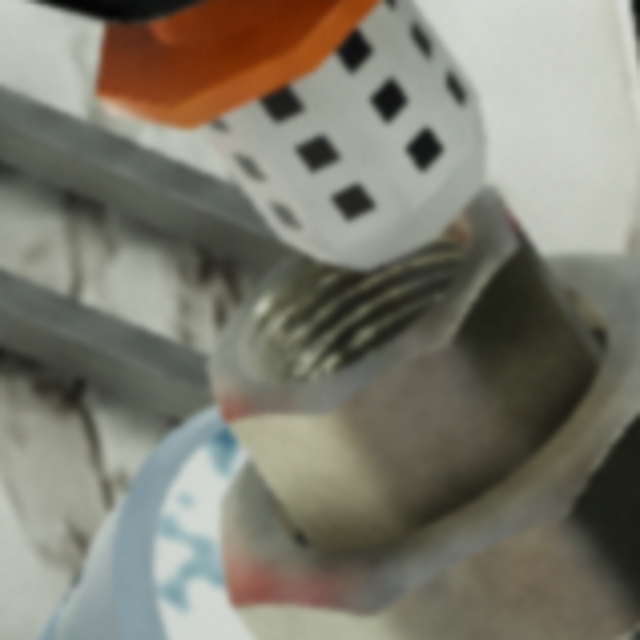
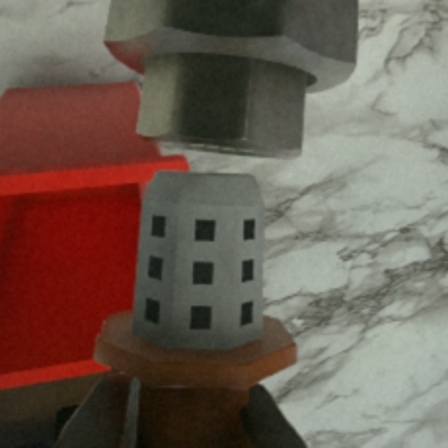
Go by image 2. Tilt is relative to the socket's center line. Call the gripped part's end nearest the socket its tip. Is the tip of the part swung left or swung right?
It's swung left.
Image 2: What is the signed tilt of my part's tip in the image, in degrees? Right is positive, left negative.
-4°
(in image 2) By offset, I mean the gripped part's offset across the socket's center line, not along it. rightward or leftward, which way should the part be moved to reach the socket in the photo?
rightward
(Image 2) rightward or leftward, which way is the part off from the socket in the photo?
leftward
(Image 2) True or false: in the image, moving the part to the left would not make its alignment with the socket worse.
False
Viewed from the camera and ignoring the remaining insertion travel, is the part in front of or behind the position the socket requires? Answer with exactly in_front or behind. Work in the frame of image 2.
in_front
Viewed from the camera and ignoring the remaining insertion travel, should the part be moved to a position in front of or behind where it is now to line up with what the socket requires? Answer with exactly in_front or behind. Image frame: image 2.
behind
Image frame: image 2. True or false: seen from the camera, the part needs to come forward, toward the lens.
False
